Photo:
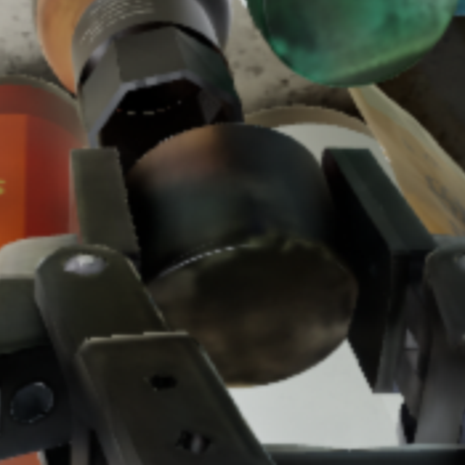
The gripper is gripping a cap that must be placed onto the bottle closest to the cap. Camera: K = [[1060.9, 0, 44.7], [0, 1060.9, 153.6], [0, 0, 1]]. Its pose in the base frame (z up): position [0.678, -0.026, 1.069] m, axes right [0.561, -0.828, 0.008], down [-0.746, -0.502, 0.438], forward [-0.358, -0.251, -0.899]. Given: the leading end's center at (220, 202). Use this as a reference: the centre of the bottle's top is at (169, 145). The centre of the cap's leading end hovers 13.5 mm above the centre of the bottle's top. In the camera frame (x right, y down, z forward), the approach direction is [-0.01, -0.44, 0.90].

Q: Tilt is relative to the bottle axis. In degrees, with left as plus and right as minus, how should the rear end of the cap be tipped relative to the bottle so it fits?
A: -4.4°
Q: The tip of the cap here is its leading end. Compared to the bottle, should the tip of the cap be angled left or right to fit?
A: Left.
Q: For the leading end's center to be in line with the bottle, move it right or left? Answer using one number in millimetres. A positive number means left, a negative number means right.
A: 5.3
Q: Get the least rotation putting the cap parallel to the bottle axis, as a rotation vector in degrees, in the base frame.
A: [-9, 13, 0]
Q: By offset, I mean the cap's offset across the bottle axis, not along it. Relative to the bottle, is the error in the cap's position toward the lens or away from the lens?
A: Away from the lens
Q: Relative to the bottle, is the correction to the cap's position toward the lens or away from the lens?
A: Toward the lens
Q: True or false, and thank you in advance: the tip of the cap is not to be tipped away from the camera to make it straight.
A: False
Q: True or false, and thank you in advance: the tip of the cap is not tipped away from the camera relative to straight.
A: True
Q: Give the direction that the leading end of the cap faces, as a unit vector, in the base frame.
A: [0.22, 0.15, -0.96]
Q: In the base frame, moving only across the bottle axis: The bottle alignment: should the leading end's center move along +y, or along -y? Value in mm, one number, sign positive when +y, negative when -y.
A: 7.8
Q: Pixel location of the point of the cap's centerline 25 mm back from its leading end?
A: (244, 323)
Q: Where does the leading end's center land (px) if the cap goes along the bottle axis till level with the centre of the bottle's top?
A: (207, 165)
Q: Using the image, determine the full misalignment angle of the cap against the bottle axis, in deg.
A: 15.4°
